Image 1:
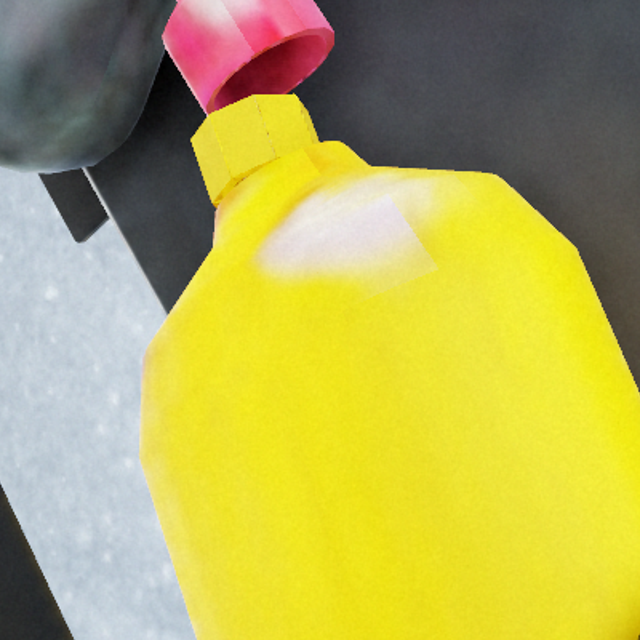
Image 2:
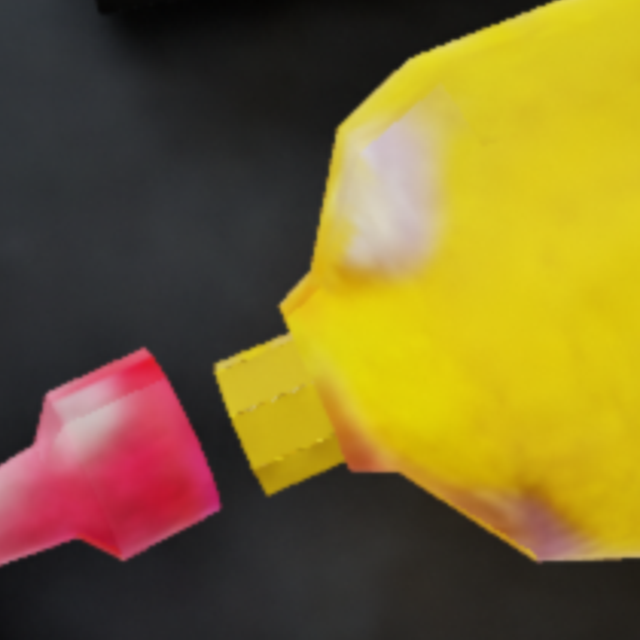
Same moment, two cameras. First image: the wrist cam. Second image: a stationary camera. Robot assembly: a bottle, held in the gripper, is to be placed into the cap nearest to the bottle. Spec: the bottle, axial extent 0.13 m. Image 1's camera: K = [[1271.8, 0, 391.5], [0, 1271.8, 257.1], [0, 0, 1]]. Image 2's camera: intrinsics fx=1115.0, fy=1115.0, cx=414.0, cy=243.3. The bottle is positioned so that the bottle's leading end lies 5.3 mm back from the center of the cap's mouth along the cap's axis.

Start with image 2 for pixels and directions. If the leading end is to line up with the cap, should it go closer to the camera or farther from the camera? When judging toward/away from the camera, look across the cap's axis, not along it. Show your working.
Image 2: leading end at [241, 428], cap at [179, 430]
Image 1: leading end at [250, 125], cap at [270, 74]
Let g be the gap along the axis, d the offset away from image 2's camera, and s the offset downward in image 2
s ≈ 2.7 mm
In image 2 it looks 6.0 mm out along the axis: 0.99 g - 0.12 d = 6.0
In image 1 it looks -5.6 mm across the axis (right is positive): 0.61 d - 0.79 s = -5.6
Solving: g = 5.4 mm, d = -5.7 mm
Answer: Farther
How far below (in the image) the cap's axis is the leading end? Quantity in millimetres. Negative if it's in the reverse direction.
+2.7
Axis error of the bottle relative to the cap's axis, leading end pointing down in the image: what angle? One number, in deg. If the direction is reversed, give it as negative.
-2
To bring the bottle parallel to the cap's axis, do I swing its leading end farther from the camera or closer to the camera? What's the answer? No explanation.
Closer
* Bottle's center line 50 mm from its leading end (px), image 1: [384, 500]
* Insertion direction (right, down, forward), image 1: [-0.52, -0.84, 0.16]
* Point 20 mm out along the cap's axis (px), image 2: [337, 356]
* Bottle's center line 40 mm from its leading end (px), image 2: [573, 284]
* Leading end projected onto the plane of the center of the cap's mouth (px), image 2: [195, 450]
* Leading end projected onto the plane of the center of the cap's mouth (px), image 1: [229, 90]
